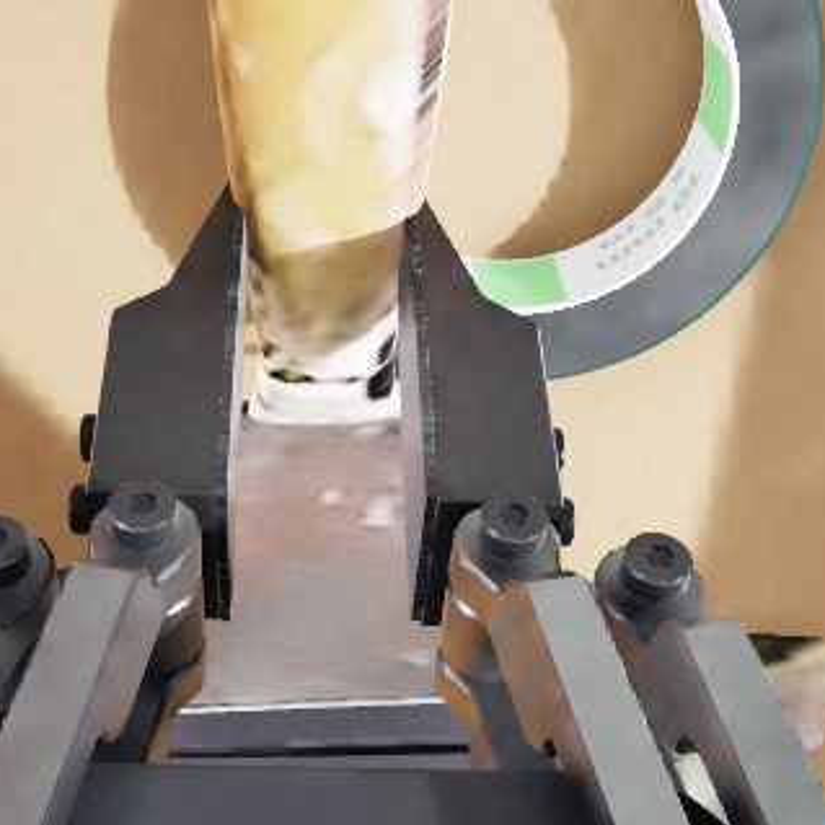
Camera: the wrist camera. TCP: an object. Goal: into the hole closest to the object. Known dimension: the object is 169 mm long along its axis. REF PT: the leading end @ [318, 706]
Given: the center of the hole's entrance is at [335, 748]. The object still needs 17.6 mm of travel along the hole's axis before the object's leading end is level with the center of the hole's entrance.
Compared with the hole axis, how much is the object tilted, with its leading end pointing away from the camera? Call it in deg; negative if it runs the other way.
+1
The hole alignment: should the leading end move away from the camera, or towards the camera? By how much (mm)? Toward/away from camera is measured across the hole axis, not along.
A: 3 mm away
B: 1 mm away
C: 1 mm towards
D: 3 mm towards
A
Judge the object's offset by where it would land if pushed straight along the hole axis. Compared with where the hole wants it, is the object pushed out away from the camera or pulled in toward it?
Pulled in
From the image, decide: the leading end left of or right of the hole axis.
left
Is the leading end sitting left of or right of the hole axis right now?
left
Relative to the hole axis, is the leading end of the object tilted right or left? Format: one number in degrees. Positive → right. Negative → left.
+1
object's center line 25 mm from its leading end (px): [318, 624]
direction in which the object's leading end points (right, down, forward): [-0.02, 0.66, 0.75]
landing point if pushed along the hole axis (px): [317, 760]
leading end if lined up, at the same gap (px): [337, 695]
